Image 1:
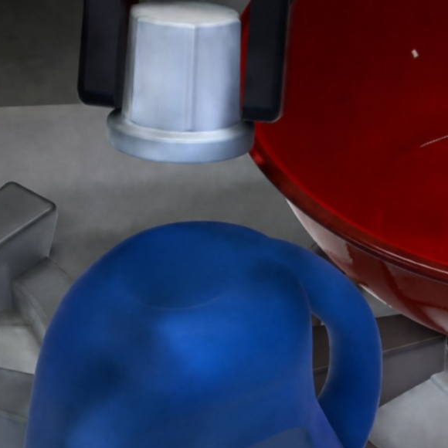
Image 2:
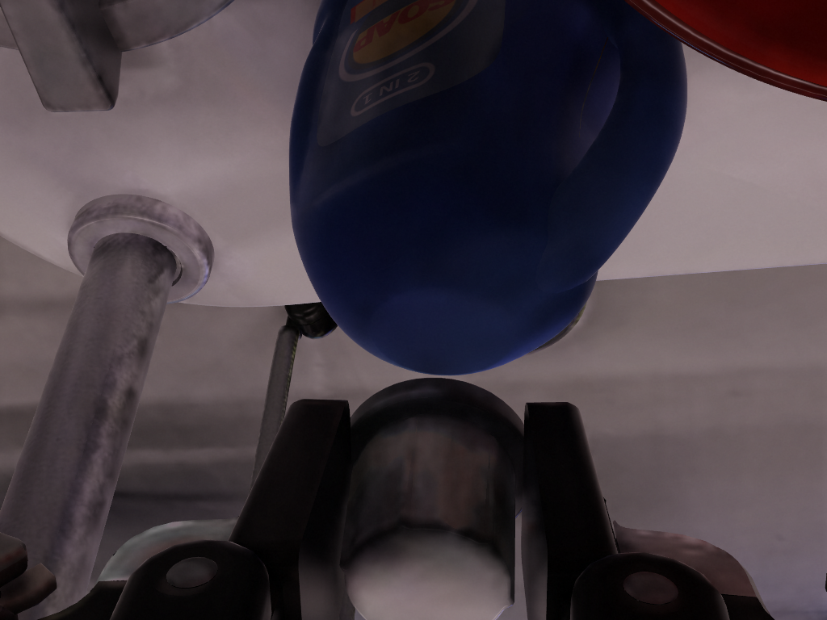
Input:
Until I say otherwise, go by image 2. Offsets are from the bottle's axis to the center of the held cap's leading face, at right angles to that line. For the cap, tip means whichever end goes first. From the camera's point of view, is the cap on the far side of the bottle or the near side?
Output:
The near side
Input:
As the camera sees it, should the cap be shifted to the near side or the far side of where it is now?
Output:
the far side
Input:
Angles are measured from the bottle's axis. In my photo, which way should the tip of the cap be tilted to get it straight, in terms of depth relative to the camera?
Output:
Toward the camera
